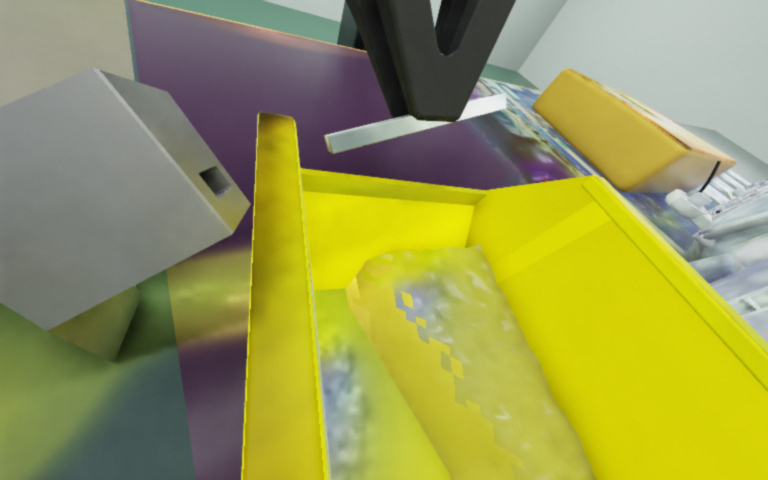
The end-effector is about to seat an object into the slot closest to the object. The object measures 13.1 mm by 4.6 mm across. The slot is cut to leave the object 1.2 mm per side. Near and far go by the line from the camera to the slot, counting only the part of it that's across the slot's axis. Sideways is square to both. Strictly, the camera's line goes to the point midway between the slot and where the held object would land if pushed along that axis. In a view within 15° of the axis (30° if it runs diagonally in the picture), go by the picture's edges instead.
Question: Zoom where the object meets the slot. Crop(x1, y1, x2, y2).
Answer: crop(160, 30, 480, 350)
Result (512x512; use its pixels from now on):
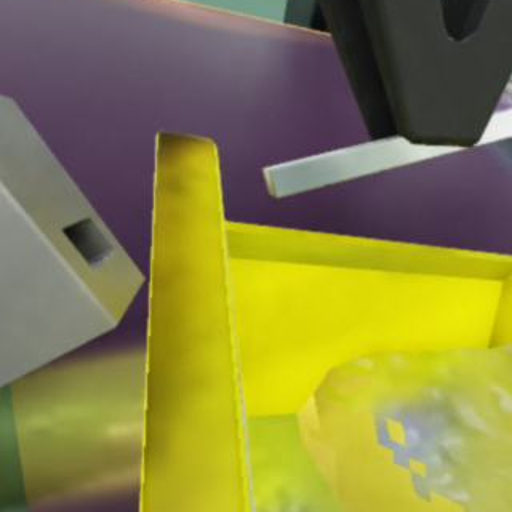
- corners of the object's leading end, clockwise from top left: (261, 168), (269, 169), (277, 198), (269, 193)
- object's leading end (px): (269, 182)
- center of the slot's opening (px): (91, 241)
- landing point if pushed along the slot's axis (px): (109, 262)
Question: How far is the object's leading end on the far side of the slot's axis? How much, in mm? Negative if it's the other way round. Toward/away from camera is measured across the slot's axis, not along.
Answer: 1.1
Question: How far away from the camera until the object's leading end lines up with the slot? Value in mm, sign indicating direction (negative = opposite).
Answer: -1.1
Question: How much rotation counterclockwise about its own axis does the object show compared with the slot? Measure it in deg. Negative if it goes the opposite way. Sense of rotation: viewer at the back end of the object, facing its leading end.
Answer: -0.1
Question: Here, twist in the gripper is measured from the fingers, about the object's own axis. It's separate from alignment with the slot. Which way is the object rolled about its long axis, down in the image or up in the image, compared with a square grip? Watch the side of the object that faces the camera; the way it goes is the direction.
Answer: down
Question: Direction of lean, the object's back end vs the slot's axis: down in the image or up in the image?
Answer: down
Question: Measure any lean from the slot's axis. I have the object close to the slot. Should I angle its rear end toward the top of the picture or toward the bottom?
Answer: Top
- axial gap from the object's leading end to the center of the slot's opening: 30.5 mm
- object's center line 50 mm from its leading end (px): (510, 121)
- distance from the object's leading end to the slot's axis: 4.2 mm
